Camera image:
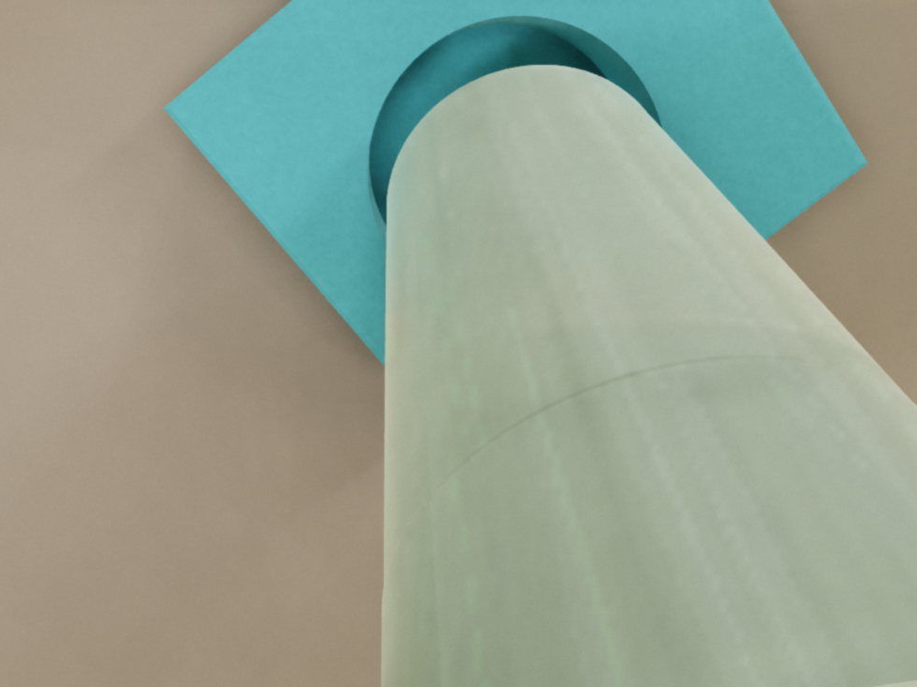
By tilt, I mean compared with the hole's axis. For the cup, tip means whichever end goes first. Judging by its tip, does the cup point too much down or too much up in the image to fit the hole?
up
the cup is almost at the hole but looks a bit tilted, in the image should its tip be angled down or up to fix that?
its tip should be angled down.
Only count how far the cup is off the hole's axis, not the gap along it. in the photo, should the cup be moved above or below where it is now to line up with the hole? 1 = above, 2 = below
1
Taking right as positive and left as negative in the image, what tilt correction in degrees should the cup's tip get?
3°
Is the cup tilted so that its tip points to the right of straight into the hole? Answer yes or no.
no
